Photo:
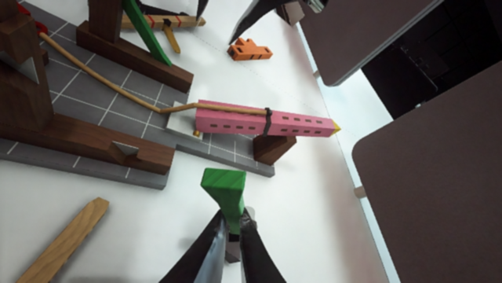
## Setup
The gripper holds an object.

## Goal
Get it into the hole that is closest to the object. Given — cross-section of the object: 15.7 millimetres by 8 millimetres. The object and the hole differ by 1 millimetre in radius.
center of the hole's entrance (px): (238, 234)
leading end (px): (240, 229)
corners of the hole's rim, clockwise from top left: (226, 227), (250, 226), (250, 241), (226, 242)
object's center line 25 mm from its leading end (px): (237, 220)
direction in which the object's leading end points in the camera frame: [0.03, 0.58, 0.81]
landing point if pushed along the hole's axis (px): (241, 230)
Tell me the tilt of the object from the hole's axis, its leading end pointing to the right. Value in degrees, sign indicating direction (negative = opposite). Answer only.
0
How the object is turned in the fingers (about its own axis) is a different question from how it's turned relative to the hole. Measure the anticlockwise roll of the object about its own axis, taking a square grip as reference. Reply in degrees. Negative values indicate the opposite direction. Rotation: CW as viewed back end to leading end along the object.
-8
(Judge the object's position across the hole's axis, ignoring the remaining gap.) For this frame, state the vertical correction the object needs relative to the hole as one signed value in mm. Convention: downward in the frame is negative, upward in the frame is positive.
-3 mm
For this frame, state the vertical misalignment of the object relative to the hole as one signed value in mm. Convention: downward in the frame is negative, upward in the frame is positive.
+3 mm
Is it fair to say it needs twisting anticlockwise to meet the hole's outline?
Yes
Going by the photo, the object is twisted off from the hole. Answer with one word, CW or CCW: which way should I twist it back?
CCW
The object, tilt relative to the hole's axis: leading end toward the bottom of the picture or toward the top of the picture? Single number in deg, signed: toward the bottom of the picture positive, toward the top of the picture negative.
+2
